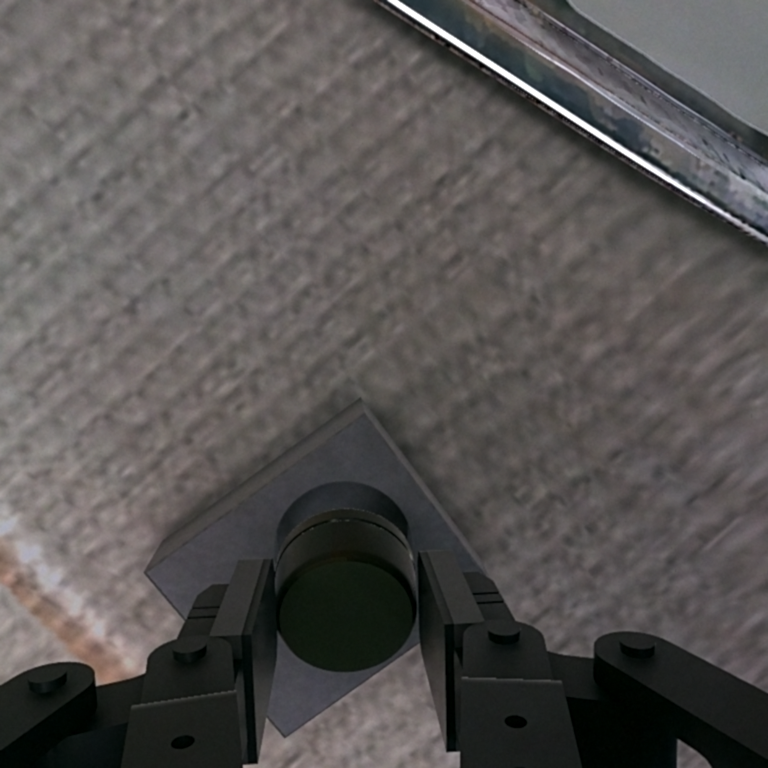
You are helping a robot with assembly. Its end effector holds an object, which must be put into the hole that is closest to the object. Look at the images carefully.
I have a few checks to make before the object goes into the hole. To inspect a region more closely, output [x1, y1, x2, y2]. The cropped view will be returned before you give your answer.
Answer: [220, 420, 480, 680]
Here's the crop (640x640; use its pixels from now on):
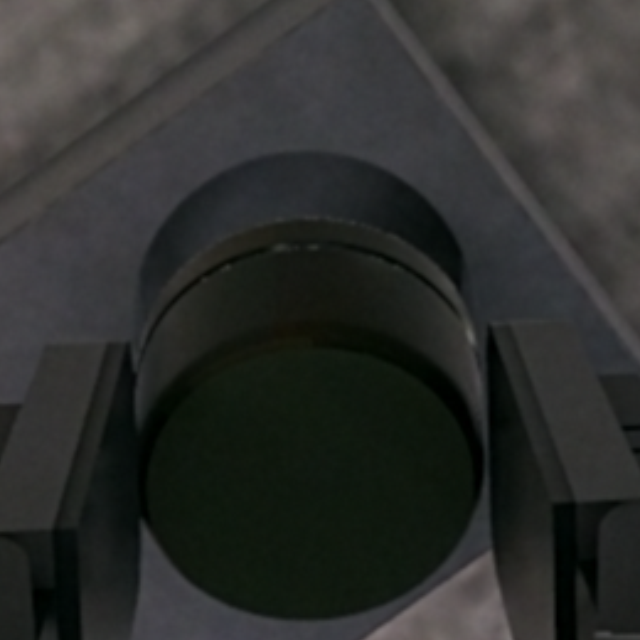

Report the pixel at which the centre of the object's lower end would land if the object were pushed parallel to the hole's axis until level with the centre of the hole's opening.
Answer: (304, 286)

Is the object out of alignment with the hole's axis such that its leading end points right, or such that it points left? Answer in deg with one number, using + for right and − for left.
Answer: 1.4

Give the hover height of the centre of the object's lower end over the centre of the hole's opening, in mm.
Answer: 20.1 mm

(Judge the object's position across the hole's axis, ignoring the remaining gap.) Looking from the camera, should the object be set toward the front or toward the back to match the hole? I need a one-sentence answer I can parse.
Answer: It should be set toward the back.

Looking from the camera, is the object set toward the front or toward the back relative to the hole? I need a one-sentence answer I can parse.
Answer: It is set toward the front.

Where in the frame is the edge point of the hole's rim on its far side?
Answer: (313, 475)

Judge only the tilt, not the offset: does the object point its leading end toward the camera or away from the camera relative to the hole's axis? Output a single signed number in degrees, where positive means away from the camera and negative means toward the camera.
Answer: -10.7

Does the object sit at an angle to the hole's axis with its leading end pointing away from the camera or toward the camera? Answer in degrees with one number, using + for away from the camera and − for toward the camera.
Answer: -10.7

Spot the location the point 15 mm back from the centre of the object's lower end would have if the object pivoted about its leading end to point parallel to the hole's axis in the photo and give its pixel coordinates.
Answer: (312, 433)

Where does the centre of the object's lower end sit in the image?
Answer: (308, 363)

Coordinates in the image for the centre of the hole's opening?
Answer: (303, 315)

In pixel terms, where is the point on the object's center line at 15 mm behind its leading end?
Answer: (310, 463)

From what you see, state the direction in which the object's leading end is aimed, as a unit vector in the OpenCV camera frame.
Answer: [-0.06, -0.34, 0.94]
